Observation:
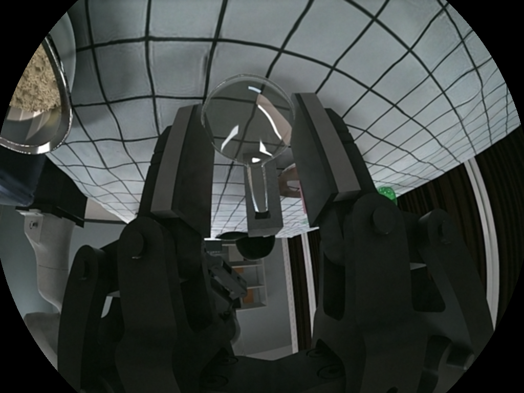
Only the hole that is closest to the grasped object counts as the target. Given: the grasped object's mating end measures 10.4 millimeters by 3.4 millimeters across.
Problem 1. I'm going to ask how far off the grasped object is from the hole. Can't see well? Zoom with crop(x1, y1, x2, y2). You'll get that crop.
crop(210, 170, 310, 270)
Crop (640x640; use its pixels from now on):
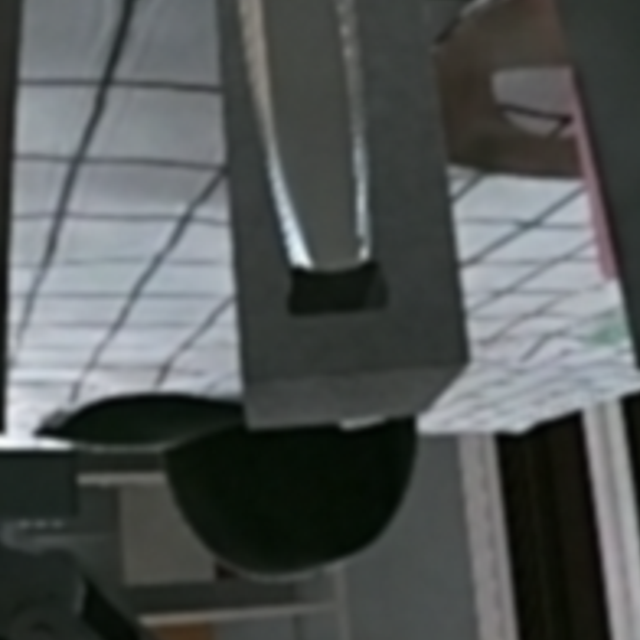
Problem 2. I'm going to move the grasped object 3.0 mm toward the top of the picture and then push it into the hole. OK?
Not yet. That move goes the wrong way. Tilt the grasped object's tail end 5° right, pivoting on its leading end. Move the grasped object 3.0 mm toward the bottom of the picture. Then push it straight in.
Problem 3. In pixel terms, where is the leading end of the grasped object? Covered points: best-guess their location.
[331, 261]
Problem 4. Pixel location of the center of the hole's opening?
[336, 288]
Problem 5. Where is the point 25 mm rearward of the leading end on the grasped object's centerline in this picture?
[324, 203]
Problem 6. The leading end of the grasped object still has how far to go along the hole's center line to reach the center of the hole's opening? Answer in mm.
Unclear when looking along the axis: roughly 0 to 9 mm. A look from the side would settle it.
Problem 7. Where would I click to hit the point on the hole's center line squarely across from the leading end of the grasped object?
[338, 282]
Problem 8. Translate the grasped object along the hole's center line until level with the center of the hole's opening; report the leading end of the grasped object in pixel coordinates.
[330, 267]
